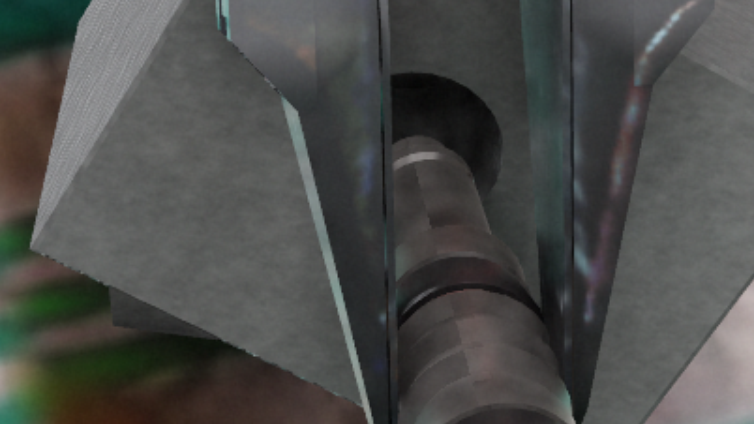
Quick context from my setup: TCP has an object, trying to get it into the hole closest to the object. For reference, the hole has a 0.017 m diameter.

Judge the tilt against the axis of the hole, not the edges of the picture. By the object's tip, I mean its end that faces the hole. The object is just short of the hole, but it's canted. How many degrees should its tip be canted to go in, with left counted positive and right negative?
-6.6°
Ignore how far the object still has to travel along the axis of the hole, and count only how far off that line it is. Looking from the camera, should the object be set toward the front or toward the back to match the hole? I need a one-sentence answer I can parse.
It should be set toward the back.
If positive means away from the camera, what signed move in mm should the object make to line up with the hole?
+1.7 mm
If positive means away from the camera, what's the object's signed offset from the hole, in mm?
-1.7 mm
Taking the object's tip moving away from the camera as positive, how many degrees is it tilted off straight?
1.6°
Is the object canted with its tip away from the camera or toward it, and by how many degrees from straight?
Tip away from the camera, 1.6°
